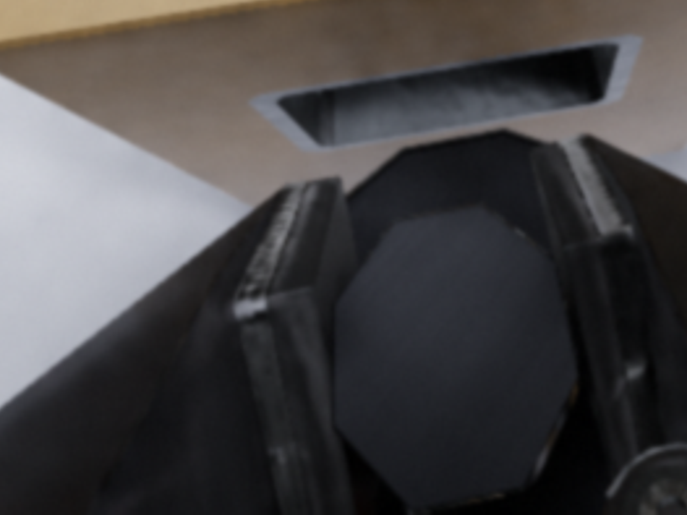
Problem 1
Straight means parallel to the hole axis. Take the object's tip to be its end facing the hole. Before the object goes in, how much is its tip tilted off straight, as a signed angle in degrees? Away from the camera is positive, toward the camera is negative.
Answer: +6°

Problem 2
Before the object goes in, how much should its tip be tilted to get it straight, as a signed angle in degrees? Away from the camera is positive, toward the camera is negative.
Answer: -6°

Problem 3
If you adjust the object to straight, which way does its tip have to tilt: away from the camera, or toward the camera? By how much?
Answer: Toward the camera, 6 degrees
